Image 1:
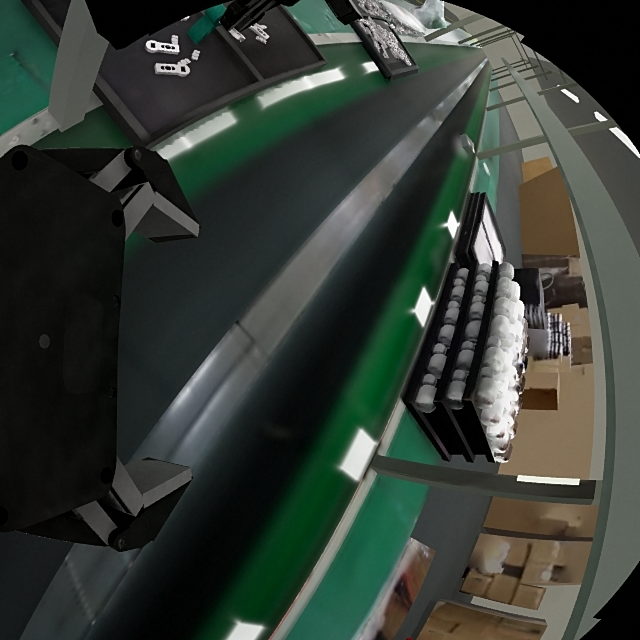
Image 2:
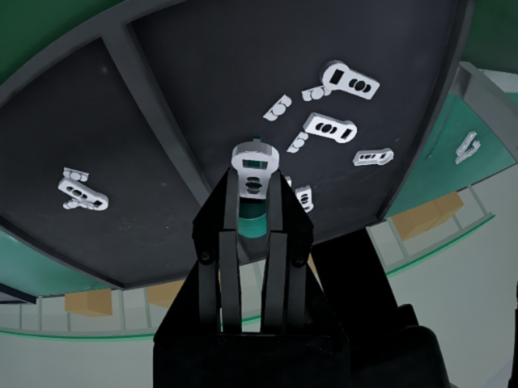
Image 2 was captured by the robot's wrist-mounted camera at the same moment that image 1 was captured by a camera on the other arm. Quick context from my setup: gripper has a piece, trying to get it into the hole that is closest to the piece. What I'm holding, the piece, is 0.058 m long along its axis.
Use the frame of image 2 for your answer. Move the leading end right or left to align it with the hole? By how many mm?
2.9 mm left
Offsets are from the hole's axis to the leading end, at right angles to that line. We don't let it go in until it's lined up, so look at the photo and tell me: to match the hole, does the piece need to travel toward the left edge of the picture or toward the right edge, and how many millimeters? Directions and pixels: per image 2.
Toward the left edge, 2.9 mm
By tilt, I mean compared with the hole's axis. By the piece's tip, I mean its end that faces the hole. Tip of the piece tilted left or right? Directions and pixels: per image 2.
Left
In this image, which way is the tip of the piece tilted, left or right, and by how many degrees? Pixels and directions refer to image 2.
Left, 4 degrees
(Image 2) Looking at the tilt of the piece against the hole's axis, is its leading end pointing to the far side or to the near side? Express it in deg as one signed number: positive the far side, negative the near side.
+10
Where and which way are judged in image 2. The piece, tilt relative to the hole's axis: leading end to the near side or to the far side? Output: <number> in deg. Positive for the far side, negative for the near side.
+10
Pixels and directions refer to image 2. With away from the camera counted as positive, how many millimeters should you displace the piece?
-1.2 mm
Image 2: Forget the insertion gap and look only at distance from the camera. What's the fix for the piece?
Move it toward the camera.
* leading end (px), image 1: [222, 22]
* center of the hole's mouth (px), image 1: [222, 20]
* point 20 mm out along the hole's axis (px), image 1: [228, 27]
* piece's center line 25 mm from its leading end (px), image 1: [230, 29]
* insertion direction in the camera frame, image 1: [-0.52, -0.74, -0.43]
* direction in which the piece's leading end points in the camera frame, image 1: [-0.62, -0.74, -0.27]
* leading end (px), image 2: [253, 193]
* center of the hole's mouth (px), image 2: [249, 198]
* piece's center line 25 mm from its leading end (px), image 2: [254, 176]
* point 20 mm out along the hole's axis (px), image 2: [247, 181]
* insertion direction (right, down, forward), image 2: [0.05, 0.54, 0.84]
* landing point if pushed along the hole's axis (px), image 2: [253, 196]
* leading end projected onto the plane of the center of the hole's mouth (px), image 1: [221, 20]
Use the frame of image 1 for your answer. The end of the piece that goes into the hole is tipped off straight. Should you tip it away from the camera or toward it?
toward
